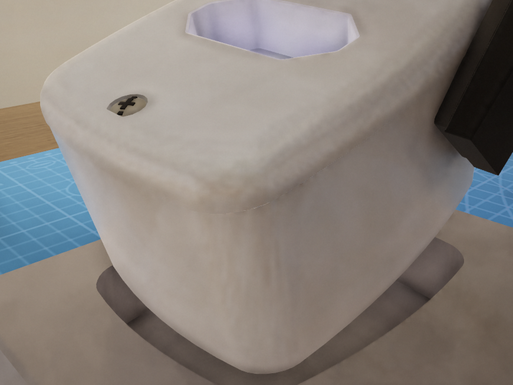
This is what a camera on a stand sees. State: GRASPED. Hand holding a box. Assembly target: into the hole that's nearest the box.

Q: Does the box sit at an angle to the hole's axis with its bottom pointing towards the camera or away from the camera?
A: away

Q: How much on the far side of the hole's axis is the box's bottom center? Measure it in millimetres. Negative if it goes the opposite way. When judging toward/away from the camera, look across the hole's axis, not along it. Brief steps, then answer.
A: Bottom at (291, 213), hole at (284, 265)
Gap along the axis ≈ 13.5 mm
Pushed straight in, it lands at (290, 264)
Its miss has a component of 1.6 px away from the camera
Scale that way ≈ 2.09 px/mm
Offset = 1.6 / 2.09 = 0.8 mm
Answer: +0.8

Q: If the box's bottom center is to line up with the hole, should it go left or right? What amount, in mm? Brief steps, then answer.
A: Bottom at (291, 213), hole at (284, 265)
Gap along the axis ≈ 13.5 mm
Pushed straight in, it lands at (290, 264)
Its miss has a component of 6.1 px right
Scale that way ≈ 4.21 px/mm
Offset = 6.1 / 4.21 = 1.4 mm
Answer: left, 1.4 mm

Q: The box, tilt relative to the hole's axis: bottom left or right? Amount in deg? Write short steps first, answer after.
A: Bottom at (291, 213)
30 mm back along its center line: (276, 103)
If it were straight, that would be at (294, 85)
The difference has a component of 17.7 px left
At about 4.82 px/mm, that's 17.7 / 4.82 = 3.7 mm
Its rear end leans asin(3.7 / 30) = 7° that way, so its bottom points right
Answer: right, 7°
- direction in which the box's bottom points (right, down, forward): [0.18, 0.80, 0.58]
